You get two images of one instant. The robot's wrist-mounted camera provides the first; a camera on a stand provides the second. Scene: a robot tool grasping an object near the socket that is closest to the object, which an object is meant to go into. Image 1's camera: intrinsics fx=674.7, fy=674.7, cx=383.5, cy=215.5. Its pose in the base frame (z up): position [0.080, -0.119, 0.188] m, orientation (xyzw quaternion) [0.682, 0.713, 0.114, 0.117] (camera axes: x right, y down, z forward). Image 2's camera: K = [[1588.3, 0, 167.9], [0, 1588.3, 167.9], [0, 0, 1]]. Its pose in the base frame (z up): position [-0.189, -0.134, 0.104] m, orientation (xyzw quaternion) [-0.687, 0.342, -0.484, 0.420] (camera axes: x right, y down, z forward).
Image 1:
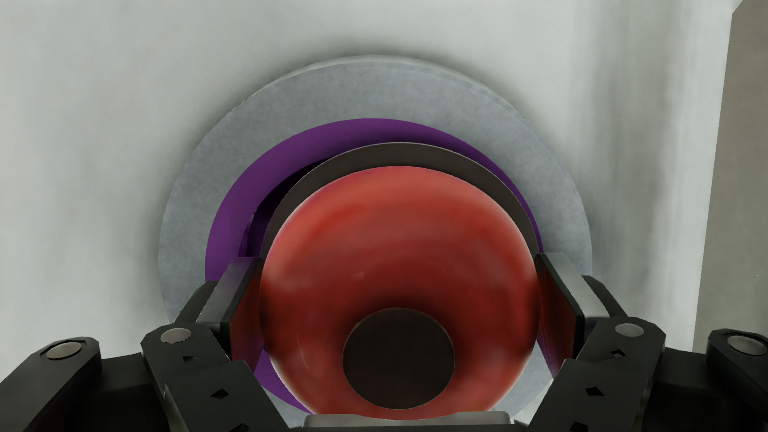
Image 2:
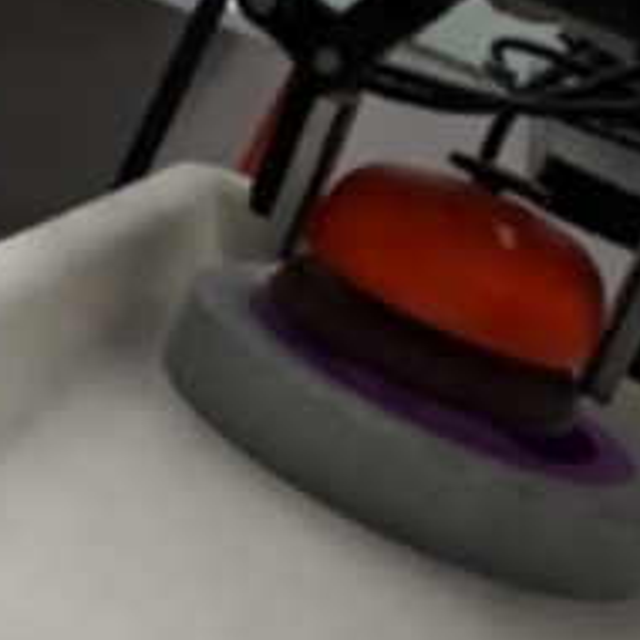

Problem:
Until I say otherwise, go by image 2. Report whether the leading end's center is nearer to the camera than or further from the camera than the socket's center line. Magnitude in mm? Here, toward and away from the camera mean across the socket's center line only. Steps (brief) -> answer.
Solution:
Image 2: leading end at (414, 354), socket at (438, 377)
Image 1: leading end at (399, 273), socket at (374, 282)
Let g be the gap along the axis, d the offset away from image 2's camera, and s the offset to the right in image 2
s ≈ -6.6 mm
In image 2 it looks 2.2 mm out along the axis: 0.97 g + 0.23 d = 2.2
In image 1 it looks -2.9 mm out along the axis: 0.42 g + 0.91 d + 0.06 s = -2.9
Solving: g = 3.3 mm, d = -4.3 mm
So: 4.3 mm nearer

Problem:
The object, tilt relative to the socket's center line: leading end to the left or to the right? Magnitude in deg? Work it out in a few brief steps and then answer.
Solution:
Leading end at (414, 354)
30 mm back along its center line: (471, 228)
If it were straight, that would be at (472, 229)
The difference has a component of 1.2 px to the left
At about 4.8 px/mm, that's 1.2 / 4.8 = 0.2 mm
Its back end leans asin(0.2 / 30) = 0° that way
So: 0°

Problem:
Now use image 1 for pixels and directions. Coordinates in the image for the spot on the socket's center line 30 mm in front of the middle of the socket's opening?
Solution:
(371, 338)

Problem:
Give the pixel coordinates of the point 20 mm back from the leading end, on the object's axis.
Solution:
(401, 307)

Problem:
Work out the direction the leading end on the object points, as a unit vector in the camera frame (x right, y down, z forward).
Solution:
[0.00, -0.32, 0.95]

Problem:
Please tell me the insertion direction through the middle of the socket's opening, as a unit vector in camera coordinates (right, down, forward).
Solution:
[0.01, -0.32, 0.95]

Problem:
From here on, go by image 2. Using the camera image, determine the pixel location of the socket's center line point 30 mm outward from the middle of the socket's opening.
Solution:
(496, 253)

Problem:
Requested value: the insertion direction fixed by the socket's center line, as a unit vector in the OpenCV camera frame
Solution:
[-0.38, 0.91, 0.18]

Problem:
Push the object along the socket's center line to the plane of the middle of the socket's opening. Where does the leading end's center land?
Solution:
(408, 368)

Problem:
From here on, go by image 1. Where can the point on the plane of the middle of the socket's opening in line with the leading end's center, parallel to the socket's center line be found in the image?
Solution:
(399, 268)
